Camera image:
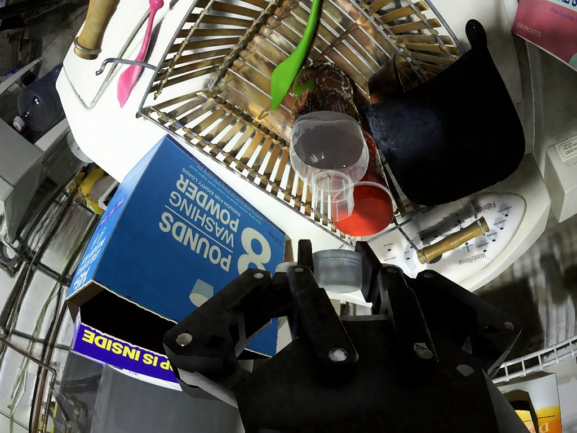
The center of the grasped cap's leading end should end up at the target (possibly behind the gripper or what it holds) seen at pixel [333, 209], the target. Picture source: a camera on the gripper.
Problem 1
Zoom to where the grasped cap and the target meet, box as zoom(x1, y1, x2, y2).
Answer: zoom(270, 200, 410, 340)
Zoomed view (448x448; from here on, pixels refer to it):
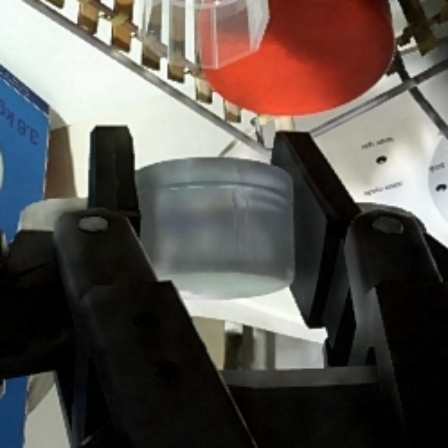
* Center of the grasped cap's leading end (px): (208, 183)
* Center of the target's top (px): (202, 28)
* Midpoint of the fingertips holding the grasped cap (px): (196, 168)
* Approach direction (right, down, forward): [0.08, -0.77, 0.63]
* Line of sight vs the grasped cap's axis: 73°
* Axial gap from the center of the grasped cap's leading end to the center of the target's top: 31.3 mm
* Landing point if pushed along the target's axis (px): (204, 51)

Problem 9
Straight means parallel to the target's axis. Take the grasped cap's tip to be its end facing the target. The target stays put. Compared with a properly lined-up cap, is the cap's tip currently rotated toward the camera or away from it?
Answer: The tip is rotated 14° toward the camera.

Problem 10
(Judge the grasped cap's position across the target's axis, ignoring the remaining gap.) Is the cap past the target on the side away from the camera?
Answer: Yes

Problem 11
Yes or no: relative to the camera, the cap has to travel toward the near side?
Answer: Yes
